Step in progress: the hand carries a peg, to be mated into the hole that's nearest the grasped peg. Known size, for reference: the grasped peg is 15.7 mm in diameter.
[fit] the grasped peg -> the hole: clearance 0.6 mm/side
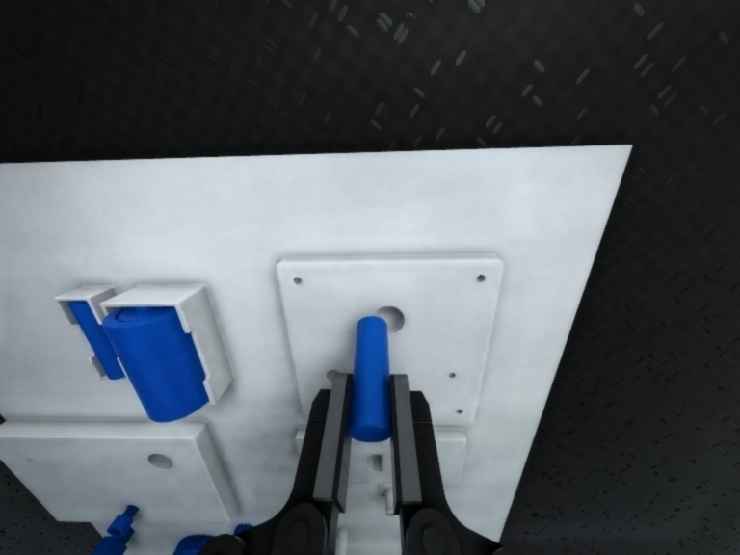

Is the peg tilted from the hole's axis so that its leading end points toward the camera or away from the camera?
toward

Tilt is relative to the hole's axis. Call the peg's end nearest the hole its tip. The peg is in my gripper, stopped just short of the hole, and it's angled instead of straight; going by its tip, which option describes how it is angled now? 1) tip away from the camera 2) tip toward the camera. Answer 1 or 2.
2

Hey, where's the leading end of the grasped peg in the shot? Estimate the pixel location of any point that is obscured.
(372, 326)

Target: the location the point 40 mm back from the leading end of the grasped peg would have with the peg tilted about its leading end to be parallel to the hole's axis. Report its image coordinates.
(370, 388)

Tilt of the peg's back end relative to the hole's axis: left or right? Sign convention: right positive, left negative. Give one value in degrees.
0

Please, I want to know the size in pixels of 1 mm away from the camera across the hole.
1.6

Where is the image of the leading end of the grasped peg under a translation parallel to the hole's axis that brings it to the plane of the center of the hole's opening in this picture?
(372, 320)

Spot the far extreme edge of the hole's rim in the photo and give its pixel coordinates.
(388, 334)

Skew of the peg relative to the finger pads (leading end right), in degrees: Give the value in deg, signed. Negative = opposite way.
-1

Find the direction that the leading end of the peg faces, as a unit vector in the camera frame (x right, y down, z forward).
[0.02, -0.62, 0.79]

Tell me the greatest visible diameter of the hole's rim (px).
33 px

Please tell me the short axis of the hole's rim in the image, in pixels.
28 px

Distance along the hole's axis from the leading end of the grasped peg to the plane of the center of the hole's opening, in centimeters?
0.6 cm

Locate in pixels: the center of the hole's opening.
(388, 320)

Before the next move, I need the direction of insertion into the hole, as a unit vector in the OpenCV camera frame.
[0.03, -0.37, 0.93]

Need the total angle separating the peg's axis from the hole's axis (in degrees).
16°

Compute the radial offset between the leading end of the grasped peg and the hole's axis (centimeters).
0.8 cm
